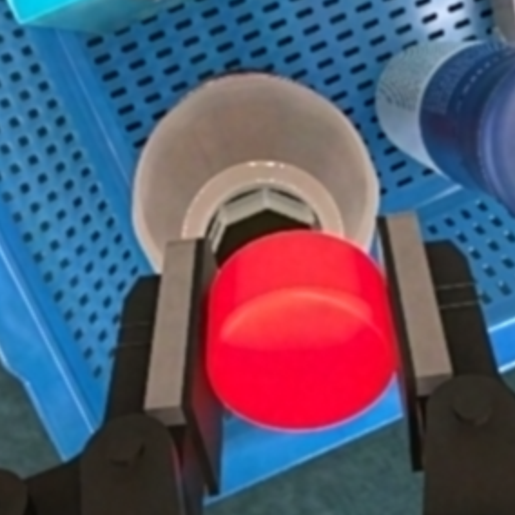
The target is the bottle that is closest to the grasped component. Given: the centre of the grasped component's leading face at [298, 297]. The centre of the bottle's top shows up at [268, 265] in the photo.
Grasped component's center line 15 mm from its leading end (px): [303, 361]
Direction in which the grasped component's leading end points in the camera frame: [-0.08, -0.55, 0.83]
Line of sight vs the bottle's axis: 13.5 degrees
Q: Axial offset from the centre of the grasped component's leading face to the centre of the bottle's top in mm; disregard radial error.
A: Hard to tell when looking along the axis: probably 3 to 22 mm. A look from the side would settle it.
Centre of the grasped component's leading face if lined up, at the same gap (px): [271, 285]
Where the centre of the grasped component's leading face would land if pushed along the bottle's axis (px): [292, 276]
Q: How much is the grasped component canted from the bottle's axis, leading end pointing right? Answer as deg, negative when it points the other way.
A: 1.2
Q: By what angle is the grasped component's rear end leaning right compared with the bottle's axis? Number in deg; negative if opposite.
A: -1.2
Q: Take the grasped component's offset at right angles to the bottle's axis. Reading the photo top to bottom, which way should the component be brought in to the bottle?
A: Toward the top
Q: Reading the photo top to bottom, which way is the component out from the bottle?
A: Toward the bottom
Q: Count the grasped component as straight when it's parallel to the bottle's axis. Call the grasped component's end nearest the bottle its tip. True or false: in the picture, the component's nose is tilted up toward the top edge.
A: True
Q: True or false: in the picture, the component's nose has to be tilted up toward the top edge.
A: False
